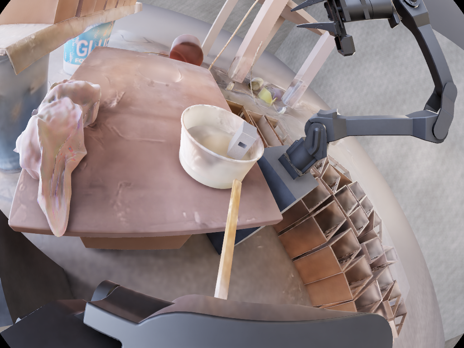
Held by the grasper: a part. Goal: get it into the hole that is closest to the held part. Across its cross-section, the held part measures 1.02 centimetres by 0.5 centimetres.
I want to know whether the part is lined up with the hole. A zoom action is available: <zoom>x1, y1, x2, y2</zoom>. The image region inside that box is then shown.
<zoom>200, 120, 300, 220</zoom>
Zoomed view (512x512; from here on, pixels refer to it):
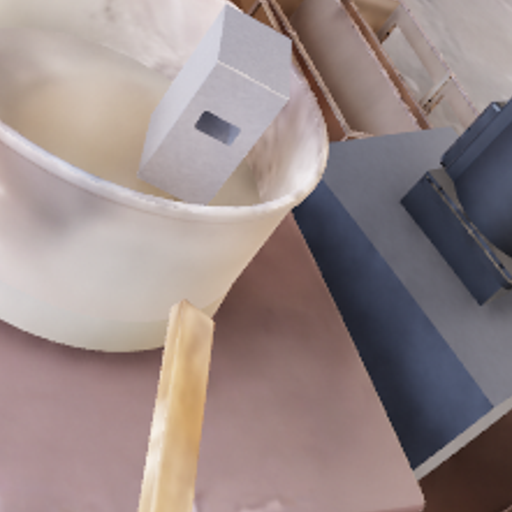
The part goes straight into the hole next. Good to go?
No. Twist the part 14° anticlockwise, as seen from its back end. Then guide it straight in.
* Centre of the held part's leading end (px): [192, 313]
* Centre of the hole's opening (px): [217, 128]
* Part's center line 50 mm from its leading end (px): [168, 491]
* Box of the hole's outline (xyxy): [192, 109, 242, 146]
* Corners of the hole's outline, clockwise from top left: [205, 109], [242, 129], [229, 146], [192, 127]
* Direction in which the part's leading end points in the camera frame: [0.12, -0.67, 0.73]
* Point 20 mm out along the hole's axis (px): [211, 170]
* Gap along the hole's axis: 74.9 mm
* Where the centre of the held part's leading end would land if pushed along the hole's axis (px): [218, 128]
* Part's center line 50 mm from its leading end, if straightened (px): [167, 493]
